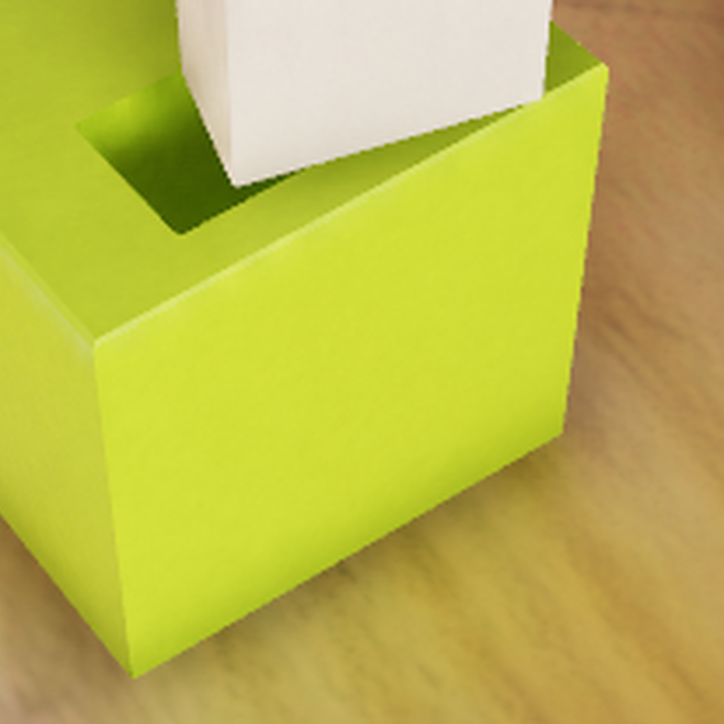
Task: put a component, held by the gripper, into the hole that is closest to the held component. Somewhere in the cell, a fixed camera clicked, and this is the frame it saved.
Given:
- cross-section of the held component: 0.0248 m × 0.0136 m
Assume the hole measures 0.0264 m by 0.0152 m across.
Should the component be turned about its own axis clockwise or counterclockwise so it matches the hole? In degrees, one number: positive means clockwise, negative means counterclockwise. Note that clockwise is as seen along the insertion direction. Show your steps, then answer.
Across its bottom, its midline runs from [206, 130] to [510, 42]
Matched to the hole, that would run from [226, 159] to [487, 14]
So it's rolled about 17° clockwise
=> -17
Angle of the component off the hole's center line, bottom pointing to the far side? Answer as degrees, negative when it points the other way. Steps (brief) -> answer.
If it were straight, the component would be seen about 46° from end-on
It's seen about 45° from end-on
Its back end leans 46 - 45 = 1° to the near side, so its bottom points to the far side
=> 1
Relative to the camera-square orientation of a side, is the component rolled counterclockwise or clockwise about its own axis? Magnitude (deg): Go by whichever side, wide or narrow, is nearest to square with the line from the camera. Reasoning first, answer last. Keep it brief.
Across its bottom, its midline runs from [206, 130] to [510, 42]
Square to the camera, that would run from [199, 92] to [521, 80]
So it's rolled about 20° counterclockwise
=> counterclockwise, 20°
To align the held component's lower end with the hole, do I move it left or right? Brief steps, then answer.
Bottom at [358, 86], hole at [265, 104]
Gap along the axis ≈ 0.5 mm
Pushed straight in, it lands at [358, 90]
Its miss has a component of 93.5 px right
Scale that way ≈ 12.93 px/mm
Offset = 93.5 / 12.93 = 7.2 mm
=> left
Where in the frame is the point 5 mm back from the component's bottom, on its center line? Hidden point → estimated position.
[358, 39]
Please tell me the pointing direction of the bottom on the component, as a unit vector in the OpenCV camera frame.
[0.16, 0.54, 0.83]
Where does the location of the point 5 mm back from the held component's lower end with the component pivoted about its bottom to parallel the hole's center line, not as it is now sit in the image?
[359, 38]
